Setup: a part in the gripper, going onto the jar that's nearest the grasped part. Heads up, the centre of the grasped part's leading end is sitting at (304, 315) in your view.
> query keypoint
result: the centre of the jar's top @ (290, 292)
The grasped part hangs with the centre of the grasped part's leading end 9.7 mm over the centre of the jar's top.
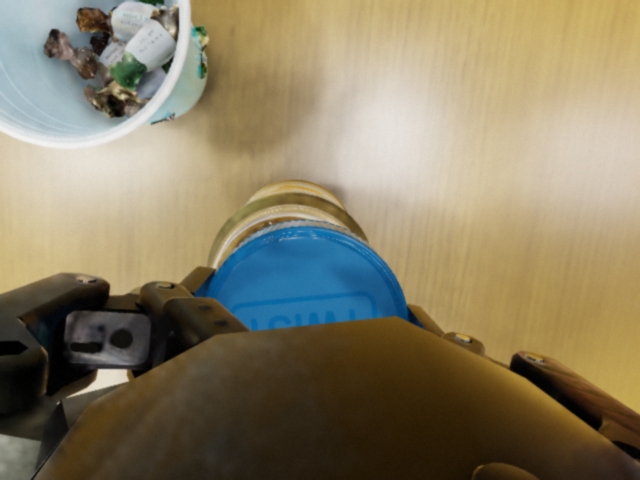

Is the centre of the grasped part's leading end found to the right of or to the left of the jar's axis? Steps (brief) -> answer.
Leading end at (304, 315), jar at (290, 292)
Gap along the axis ≈ 9.7 mm
Pushed straight on, it lands at (304, 306)
Its miss has a component of 14.1 px right
Scale that way ≈ 2.53 px/mm
Offset = 14.1 / 2.53 = 5.6 mm
=> Right

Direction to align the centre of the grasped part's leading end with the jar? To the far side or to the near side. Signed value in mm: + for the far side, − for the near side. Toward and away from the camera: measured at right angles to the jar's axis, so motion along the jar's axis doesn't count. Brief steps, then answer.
Leading end at (304, 315), jar at (290, 292)
Gap along the axis ≈ 9.7 mm
Pushed straight on, it lands at (304, 306)
Its miss has a component of 13.7 px to the far side
Scale that way ≈ 2.42 px/mm
Offset = 13.7 / 2.42 = 5.7 mm
=> -5.7

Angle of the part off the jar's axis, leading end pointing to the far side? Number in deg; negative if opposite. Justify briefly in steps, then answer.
Leading end at (304, 315)
10 mm back along its center line: (304, 323)
If it were straight, that would be at (304, 325)
The difference has a component of 1.7 px to the near side
At about 2.67 px/mm, that's 1.7 / 2.67 = 0.6 mm
Its tail end leans asin(0.6 / 10) = 3° that way, so its leading end points to the far side
=> +3
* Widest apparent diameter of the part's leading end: 192 px
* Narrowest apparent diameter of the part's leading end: 186 px
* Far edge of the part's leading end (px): (301, 406)
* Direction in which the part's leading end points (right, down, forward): [-0.04, -0.13, 0.99]
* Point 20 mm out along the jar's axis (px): (289, 309)
